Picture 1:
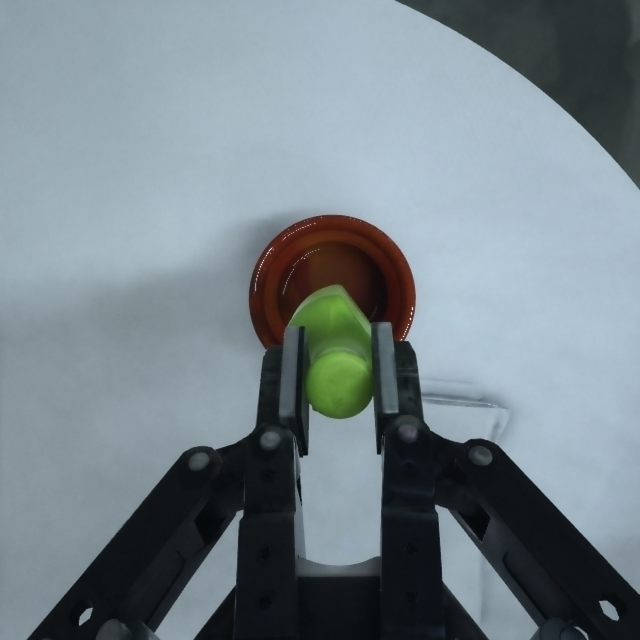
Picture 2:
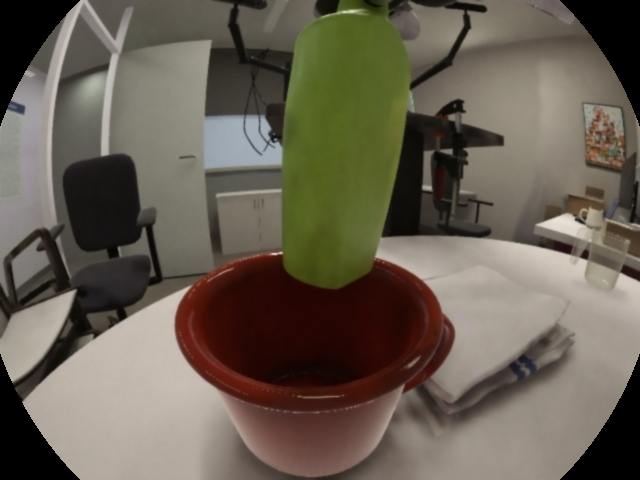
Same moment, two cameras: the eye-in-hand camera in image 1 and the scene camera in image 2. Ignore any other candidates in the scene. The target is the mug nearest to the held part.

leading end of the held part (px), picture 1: (338, 315)
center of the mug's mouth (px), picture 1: (331, 299)
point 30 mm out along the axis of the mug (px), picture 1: (331, 300)
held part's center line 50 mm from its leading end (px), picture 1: (338, 335)
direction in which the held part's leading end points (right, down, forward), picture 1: [0.04, -0.18, 0.98]
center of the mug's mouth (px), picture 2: (307, 290)
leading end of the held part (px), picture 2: (329, 269)
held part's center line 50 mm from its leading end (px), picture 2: (349, 125)
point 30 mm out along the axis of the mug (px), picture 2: (306, 202)
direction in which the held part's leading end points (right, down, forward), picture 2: [-0.13, 0.96, 0.27]
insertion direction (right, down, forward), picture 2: [0.00, 0.96, 0.29]
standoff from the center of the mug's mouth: 6 mm
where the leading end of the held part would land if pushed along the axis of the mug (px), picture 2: (328, 283)
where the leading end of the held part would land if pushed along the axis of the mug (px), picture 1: (338, 315)
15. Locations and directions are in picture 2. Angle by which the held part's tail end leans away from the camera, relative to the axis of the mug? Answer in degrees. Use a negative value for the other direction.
1
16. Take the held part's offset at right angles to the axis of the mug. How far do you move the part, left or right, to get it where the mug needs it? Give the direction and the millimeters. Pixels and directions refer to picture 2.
7 mm left
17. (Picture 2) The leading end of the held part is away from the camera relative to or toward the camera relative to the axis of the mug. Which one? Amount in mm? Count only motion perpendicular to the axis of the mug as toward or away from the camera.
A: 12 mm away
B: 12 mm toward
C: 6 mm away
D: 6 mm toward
C
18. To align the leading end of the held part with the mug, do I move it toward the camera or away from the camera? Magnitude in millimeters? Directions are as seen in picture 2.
toward, 6 mm
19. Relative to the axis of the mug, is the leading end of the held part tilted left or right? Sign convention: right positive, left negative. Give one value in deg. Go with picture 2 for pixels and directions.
-7
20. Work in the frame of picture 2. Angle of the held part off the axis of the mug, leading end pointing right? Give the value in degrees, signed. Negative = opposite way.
-7
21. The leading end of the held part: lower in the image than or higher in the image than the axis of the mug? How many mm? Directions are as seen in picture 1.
lower, 9 mm
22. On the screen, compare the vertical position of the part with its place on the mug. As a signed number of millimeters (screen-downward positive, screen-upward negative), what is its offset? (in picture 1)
+9 mm
